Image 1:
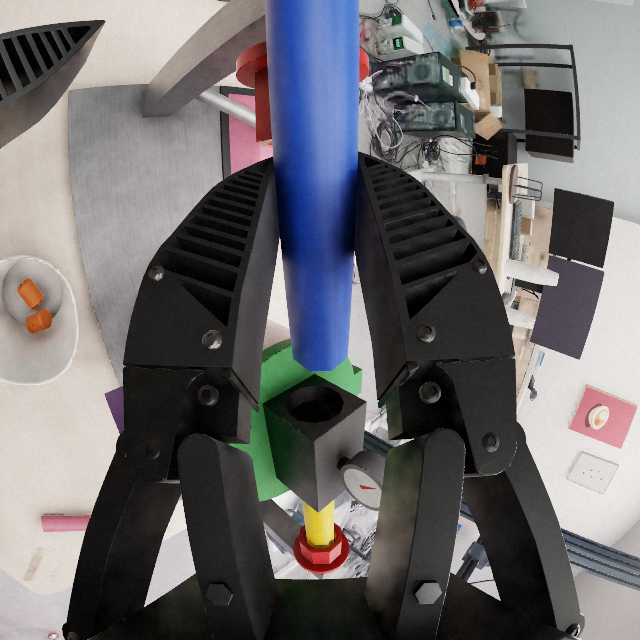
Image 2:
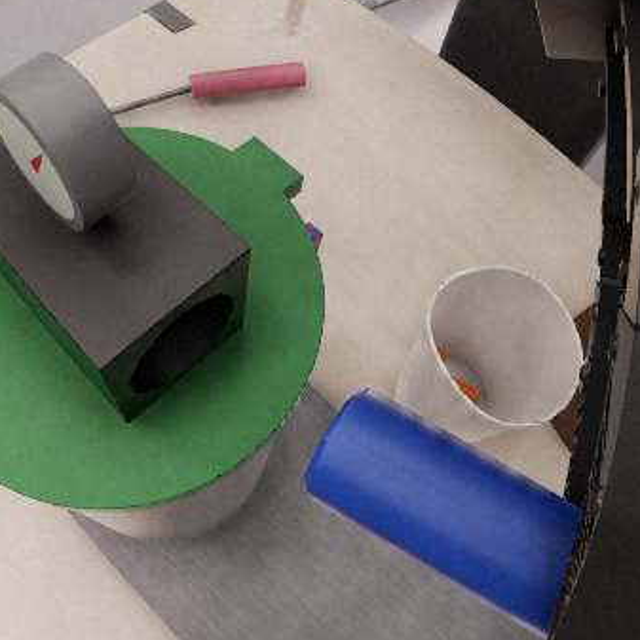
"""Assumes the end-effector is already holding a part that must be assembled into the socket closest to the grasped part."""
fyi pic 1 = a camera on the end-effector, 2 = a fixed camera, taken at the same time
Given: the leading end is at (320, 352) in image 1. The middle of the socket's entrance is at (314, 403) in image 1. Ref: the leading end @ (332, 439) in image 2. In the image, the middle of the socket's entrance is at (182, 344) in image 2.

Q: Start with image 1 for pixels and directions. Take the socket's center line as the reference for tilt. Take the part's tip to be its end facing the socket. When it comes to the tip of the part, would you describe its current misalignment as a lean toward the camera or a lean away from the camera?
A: Away
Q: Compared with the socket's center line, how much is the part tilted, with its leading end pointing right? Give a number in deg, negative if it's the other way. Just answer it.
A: 0
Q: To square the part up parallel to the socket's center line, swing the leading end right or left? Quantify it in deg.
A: 0°
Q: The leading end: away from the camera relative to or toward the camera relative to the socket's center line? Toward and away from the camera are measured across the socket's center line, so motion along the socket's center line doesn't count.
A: toward
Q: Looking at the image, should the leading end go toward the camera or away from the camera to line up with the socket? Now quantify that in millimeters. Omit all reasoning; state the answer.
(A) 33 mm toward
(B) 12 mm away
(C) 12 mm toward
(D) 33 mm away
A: B
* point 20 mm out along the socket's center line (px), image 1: (313, 370)
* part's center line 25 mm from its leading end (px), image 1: (319, 305)
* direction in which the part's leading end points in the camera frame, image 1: [0.02, 0.75, 0.66]
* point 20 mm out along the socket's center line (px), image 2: (246, 410)
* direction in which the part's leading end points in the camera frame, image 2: [-0.81, -0.47, 0.36]
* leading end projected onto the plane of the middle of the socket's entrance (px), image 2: (200, 307)
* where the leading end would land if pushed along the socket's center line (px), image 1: (321, 418)
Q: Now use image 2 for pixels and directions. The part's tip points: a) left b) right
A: a
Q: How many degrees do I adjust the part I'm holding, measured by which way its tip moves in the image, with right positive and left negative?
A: 14°
